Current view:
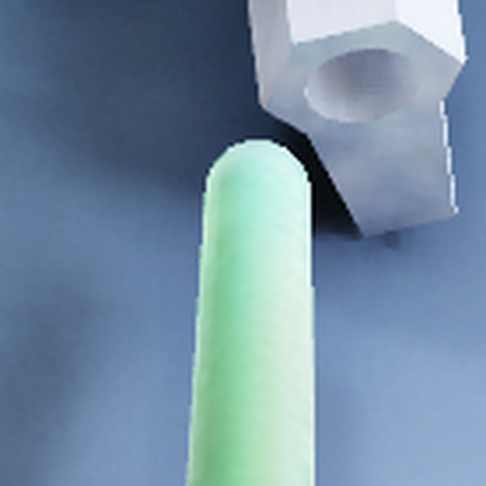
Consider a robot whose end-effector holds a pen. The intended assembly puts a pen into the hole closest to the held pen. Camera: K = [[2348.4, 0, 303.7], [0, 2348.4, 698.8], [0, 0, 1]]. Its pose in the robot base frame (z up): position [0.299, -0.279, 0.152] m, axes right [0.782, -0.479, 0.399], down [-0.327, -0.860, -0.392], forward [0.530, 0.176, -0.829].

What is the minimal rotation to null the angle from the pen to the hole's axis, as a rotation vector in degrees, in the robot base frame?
[12, -5, 13]
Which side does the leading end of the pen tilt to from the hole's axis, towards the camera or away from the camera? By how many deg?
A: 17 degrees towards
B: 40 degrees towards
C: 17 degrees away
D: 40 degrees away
C
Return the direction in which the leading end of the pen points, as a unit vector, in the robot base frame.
[0.59, 0.77, -0.22]
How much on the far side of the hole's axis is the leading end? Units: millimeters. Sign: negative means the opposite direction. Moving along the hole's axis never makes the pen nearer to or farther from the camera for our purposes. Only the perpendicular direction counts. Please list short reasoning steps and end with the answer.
Leading end at (258, 171), hole at (363, 86)
Gap along the axis ≈ 7.5 mm
Pushed straight in, it lands at (248, 91)
Its miss has a component of 11.1 px towards the camera
Scale that way ≈ 7.86 px/mm
Offset = 11.1 / 7.86 = 1.4 mm
So: -1.4
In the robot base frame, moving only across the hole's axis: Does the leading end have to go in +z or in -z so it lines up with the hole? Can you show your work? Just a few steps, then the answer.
Move right ≈ 9.0 mm, along [0.80, -0.37, 0.48]
Move away from the camera ≈ 1.4 mm, along [0.43, -0.20, -0.88]
z: 9.0 × 0.48 + 1.4 × -0.88 = 3.1 mm
So: +z
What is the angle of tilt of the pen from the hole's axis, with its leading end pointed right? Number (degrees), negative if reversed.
5
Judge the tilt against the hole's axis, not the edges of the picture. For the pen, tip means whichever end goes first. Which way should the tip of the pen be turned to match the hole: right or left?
Left
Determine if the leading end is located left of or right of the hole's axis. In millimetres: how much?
Left, 9.0 mm
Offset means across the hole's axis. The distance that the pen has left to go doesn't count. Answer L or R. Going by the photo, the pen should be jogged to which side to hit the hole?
R
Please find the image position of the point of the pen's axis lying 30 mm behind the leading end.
(251, 444)
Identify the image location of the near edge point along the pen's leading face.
(253, 131)
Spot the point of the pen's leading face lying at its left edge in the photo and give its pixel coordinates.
(210, 175)
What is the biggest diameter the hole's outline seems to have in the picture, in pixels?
117 px
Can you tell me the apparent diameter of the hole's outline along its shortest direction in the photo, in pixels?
72 px
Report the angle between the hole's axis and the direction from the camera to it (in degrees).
53 degrees
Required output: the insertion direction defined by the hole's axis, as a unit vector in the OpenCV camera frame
[-0.11, -0.92, 0.38]
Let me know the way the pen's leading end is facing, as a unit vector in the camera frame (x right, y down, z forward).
[0.00, -0.77, 0.64]
